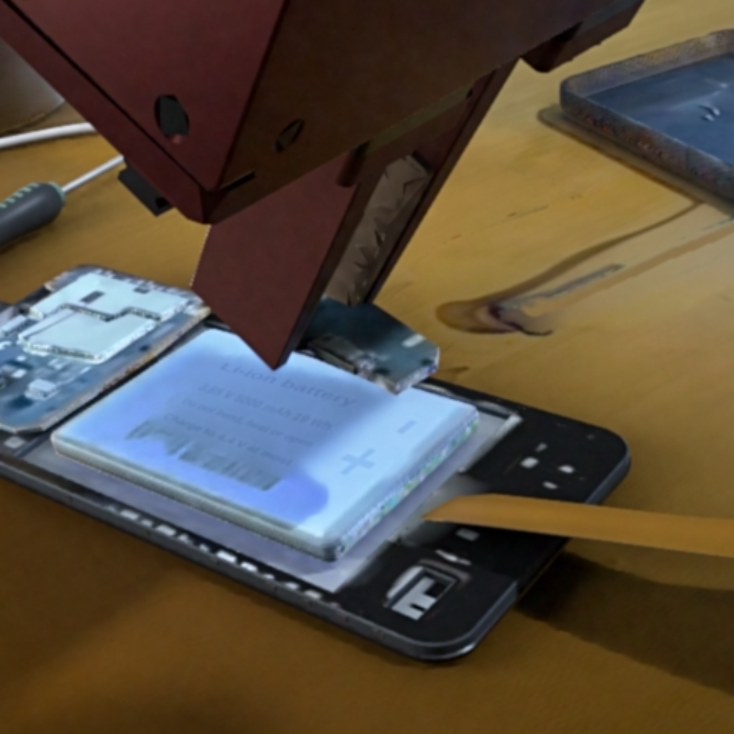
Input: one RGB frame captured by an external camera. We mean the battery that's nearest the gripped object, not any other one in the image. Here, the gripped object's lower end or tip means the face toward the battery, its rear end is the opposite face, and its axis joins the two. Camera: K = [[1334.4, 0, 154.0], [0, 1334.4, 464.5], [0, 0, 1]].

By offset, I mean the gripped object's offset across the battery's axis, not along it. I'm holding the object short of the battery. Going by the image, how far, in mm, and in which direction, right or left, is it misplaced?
16 mm, right

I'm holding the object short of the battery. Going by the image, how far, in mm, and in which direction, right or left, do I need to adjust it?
16 mm, left

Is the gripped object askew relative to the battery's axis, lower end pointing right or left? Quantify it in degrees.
1° left

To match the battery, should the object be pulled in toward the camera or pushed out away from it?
Pushed out

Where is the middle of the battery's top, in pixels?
(257, 420)

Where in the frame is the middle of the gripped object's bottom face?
(327, 333)

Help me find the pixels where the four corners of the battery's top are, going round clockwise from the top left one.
(44, 434), (200, 322), (482, 405), (333, 549)

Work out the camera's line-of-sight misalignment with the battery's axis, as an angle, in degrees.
56

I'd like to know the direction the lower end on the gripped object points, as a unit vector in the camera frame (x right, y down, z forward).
[0.12, 0.80, 0.58]

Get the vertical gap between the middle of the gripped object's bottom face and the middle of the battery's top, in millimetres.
29

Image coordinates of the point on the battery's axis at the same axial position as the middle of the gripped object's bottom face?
(243, 299)

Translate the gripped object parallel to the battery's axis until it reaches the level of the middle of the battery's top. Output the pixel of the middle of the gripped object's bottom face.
(337, 458)
